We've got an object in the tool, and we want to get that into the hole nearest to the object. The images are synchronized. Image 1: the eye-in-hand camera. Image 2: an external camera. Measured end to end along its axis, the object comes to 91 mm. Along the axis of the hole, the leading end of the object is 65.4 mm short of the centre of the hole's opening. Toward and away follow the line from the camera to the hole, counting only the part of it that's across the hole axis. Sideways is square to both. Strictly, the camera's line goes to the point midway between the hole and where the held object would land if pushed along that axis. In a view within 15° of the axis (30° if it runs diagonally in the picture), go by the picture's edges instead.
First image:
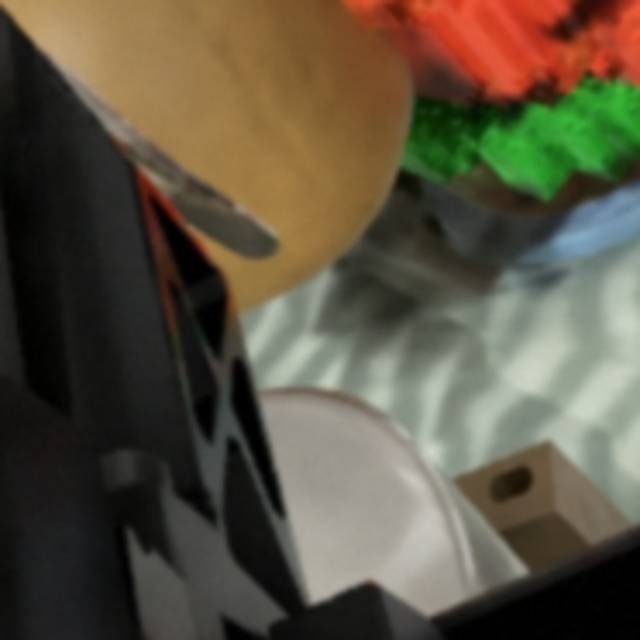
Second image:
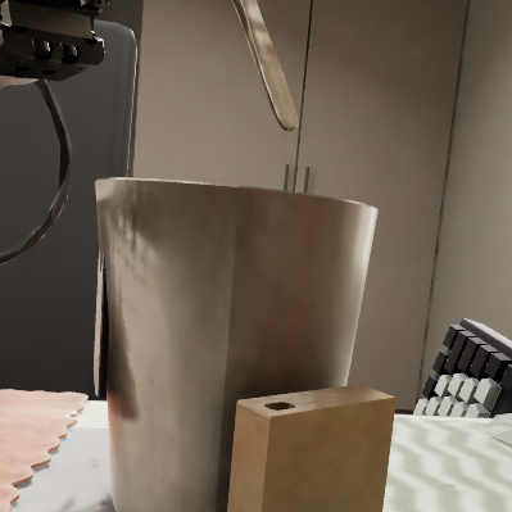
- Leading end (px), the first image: [268, 251]
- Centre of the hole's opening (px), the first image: [511, 484]
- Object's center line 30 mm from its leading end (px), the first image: [166, 182]
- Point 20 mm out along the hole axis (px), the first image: [440, 417]
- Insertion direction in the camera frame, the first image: [0.64, 0.57, 0.52]
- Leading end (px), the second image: [291, 129]
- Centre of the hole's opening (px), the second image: [280, 406]
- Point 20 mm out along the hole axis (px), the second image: [287, 325]
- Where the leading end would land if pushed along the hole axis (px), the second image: [265, 403]
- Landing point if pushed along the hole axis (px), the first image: [524, 495]
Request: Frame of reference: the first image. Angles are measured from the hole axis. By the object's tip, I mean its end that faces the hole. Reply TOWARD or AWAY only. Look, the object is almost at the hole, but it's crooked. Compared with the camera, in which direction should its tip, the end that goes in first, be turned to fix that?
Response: TOWARD
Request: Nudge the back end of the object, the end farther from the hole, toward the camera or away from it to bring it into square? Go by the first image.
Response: Away from it
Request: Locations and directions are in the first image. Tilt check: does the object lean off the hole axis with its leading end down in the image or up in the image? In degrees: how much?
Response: Up, 5 degrees
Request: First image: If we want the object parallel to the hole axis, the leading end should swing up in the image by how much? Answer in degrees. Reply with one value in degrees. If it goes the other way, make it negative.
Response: -5
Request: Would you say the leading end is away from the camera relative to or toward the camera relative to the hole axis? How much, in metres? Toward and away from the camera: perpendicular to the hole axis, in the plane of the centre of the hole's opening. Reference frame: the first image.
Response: Toward, 0.0038 m
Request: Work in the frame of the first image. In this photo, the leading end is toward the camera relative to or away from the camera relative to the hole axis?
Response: Toward
